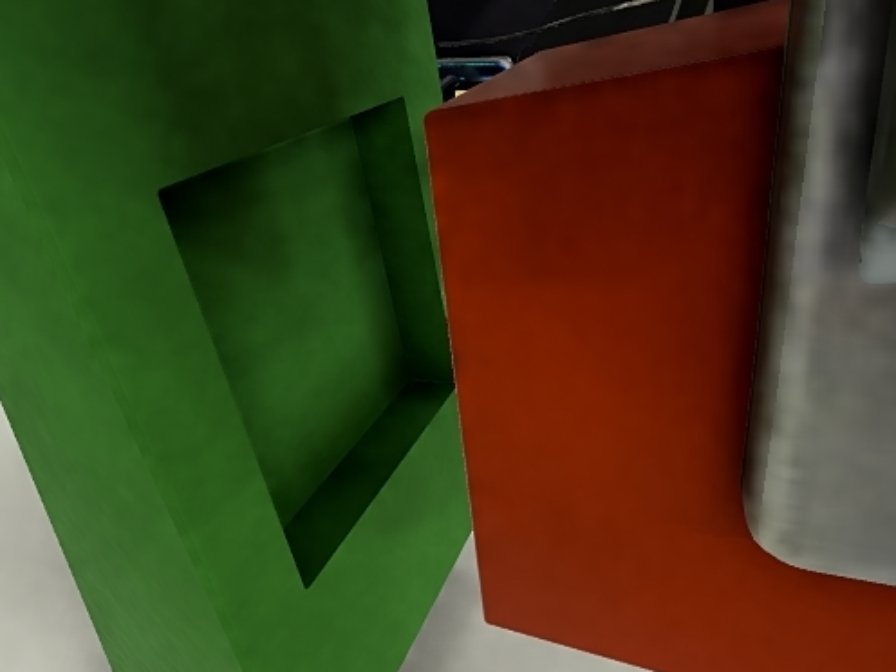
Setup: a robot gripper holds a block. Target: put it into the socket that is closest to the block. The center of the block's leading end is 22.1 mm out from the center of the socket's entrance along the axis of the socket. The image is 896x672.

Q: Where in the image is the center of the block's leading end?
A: [512, 304]
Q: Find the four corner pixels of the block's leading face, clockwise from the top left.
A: [419, 113], [536, 51], [548, 378], [480, 625]
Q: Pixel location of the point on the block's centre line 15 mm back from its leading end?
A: [659, 304]
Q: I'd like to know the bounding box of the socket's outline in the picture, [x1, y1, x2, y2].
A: [155, 95, 458, 592]
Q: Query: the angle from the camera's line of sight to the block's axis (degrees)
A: 79
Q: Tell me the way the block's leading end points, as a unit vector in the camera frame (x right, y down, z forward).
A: [-0.86, -0.04, 0.52]
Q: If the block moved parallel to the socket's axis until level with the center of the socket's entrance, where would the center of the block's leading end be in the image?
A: [357, 304]
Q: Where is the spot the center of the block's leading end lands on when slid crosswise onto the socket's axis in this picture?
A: [512, 324]
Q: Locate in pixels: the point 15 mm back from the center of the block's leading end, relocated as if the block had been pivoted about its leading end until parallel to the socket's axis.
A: [658, 303]
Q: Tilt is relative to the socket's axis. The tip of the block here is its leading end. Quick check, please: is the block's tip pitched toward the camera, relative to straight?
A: Yes
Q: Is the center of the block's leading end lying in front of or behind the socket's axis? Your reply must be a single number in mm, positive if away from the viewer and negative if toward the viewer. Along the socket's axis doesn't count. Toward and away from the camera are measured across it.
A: -0.4
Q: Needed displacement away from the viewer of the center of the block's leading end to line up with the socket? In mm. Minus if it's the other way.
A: 0.4
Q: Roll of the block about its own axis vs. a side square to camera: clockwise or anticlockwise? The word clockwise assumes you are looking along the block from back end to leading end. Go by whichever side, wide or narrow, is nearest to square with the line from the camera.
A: anticlockwise
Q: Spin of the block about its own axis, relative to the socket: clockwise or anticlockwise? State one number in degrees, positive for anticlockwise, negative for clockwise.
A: 0
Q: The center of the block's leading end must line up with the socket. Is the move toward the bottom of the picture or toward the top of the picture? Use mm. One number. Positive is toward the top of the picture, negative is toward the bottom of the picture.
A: -2.4
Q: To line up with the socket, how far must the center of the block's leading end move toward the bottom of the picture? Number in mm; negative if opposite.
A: 2.4
